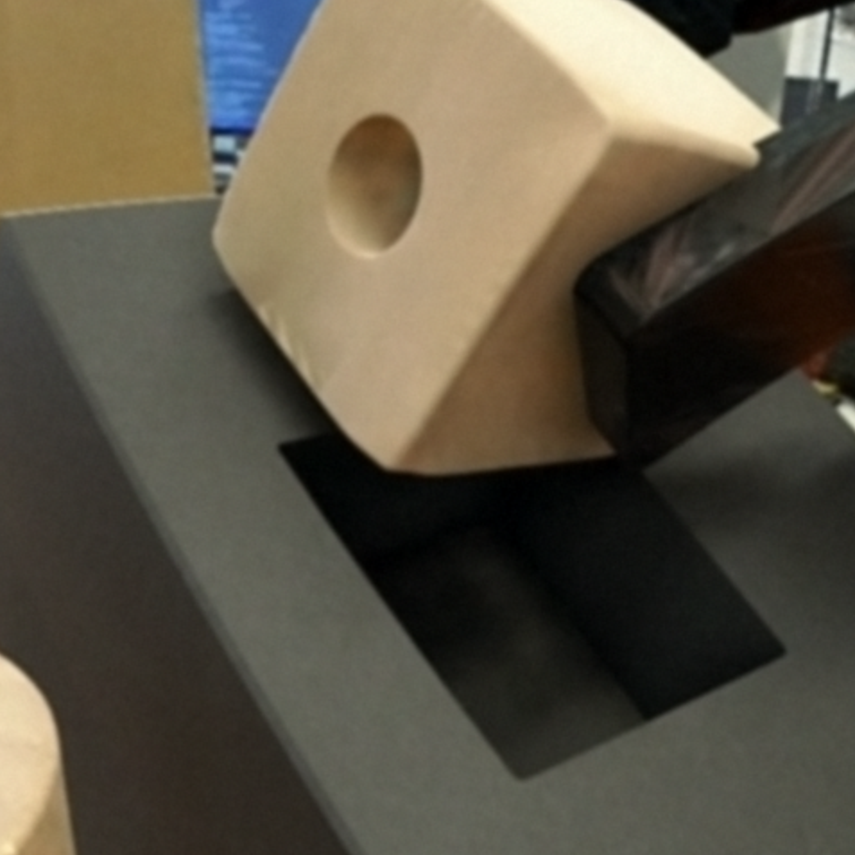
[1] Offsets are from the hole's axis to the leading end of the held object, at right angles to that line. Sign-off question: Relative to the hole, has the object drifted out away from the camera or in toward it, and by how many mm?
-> Out away from the camera, 12.3 mm
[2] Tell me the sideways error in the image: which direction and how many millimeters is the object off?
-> Left, 16.3 mm
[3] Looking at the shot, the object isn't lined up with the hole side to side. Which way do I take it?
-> Right
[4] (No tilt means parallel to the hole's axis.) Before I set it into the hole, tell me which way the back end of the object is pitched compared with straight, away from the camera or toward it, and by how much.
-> Away from the camera by 6°
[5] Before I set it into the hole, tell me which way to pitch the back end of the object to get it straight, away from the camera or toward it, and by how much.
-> Toward the camera by 6°
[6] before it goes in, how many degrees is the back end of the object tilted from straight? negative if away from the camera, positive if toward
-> -6°
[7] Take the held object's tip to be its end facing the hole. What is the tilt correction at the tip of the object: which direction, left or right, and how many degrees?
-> Right, 4°
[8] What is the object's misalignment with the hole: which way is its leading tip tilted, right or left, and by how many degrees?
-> Left, 4 degrees
